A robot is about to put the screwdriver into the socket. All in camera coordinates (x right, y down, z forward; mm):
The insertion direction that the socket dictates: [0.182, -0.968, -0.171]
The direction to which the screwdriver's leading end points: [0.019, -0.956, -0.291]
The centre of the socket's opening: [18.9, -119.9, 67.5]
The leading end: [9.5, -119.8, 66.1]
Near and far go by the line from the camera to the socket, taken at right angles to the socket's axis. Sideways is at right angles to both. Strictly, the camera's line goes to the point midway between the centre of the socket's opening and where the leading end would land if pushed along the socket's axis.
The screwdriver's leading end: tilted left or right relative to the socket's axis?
left
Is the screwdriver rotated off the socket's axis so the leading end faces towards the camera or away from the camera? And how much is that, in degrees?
towards, 6°
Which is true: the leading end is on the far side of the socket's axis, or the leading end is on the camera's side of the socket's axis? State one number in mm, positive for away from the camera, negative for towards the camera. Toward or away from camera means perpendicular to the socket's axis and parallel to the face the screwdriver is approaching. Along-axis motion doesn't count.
-0.8
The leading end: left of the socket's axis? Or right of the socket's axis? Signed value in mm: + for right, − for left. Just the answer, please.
-9.3
